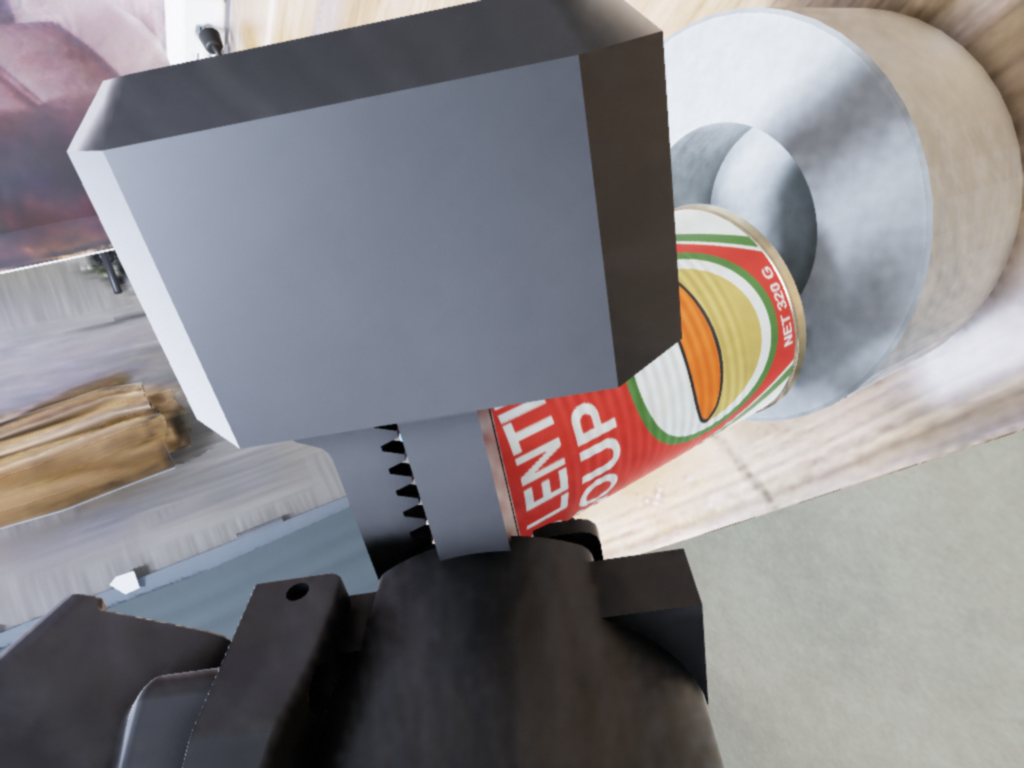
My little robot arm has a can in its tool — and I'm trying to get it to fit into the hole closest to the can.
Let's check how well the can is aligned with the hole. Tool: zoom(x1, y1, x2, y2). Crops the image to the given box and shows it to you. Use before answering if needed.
zoom(310, 0, 930, 620)
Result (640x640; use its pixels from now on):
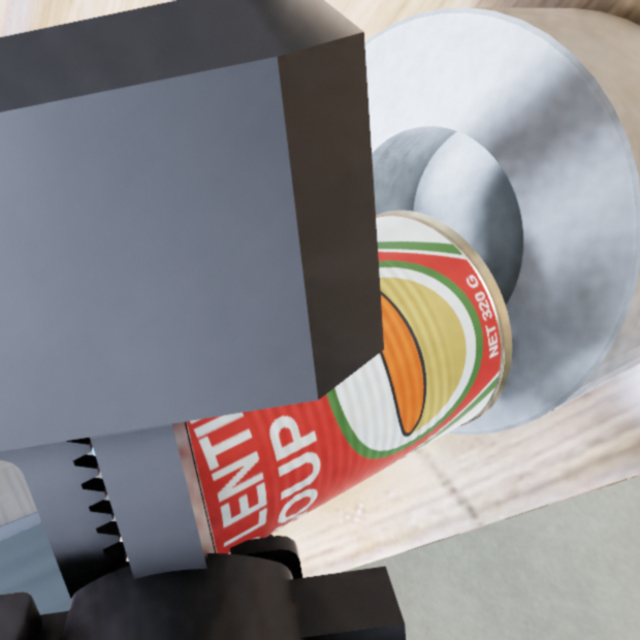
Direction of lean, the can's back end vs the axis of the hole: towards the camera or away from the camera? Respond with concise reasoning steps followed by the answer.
Leading end at (415, 321)
50 mm back along its center line: (283, 383)
If it were straight, that would be at (290, 365)
The difference has a component of 14.2 px away from the camera
At about 2.32 px/mm, that's 14.2 / 2.32 = 6.1 mm
Its back end leans asin(6.1 / 50) = 7° that way, so its leading end points towards the camera
=> Away
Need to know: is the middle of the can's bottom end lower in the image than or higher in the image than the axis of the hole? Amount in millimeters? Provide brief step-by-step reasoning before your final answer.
Leading end at (415, 321), hole at (422, 241)
Gap along the axis ≈ 17.0 mm
Pushed straight in, it lands at (451, 309)
Its miss has a component of 73.0 px down in the image
Scale that way ≈ 3.21 px/mm
Offset = 73.0 / 3.21 = 22.7 mm
=> 22.7 mm lower
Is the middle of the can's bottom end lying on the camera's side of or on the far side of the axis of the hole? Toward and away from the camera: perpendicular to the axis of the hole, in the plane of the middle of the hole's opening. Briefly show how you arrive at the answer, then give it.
Leading end at (415, 321), hole at (422, 241)
Gap along the axis ≈ 17.0 mm
Pushed straight in, it lands at (451, 309)
Its miss has a component of 10.1 px towards the camera
Scale that way ≈ 2.65 px/mm
Offset = 10.1 / 2.65 = 3.8 mm
=> Camera's side
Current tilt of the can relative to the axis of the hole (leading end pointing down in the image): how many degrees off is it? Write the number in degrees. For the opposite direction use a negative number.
-5
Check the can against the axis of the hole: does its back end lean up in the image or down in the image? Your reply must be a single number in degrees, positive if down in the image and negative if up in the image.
5
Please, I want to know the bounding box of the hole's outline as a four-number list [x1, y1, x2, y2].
[343, 126, 523, 345]
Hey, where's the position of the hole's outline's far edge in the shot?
(348, 268)
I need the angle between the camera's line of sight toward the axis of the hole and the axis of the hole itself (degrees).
39
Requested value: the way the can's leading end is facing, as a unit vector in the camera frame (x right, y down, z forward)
[0.84, -0.38, 0.40]
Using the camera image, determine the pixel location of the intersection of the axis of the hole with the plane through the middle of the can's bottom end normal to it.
(385, 251)
